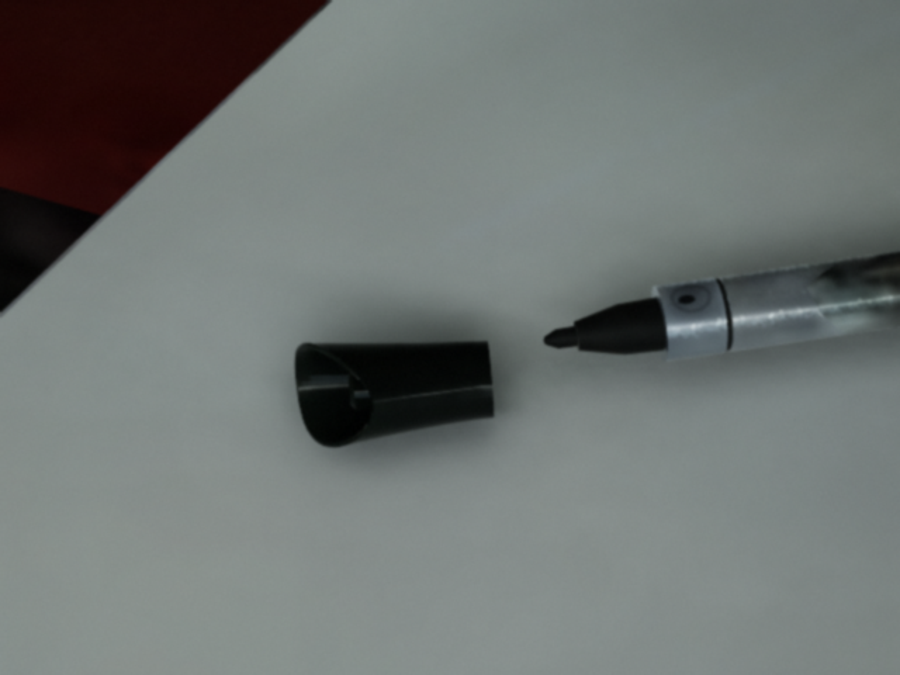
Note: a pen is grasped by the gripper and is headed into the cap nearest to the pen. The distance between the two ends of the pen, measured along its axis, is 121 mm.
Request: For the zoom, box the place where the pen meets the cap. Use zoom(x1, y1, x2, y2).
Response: zoom(410, 230, 690, 510)
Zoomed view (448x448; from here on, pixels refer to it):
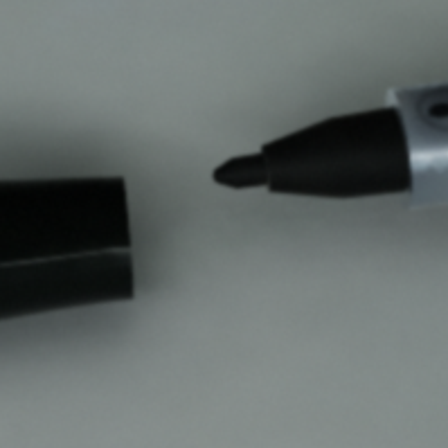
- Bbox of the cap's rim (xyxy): [123, 184, 132, 292]

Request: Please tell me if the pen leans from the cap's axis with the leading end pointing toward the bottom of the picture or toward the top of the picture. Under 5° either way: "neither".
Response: neither
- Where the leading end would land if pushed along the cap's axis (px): [123, 183]
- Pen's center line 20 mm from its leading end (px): [368, 153]
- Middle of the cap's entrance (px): [128, 237]
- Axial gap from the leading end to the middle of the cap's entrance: 11.2 mm
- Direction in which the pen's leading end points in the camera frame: [-0.99, 0.14, -0.06]

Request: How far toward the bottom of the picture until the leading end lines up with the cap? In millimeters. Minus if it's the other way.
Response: 6.9

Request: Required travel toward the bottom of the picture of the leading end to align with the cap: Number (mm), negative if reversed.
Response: 6.9
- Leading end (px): [212, 176]
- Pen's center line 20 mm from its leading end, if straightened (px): [370, 164]
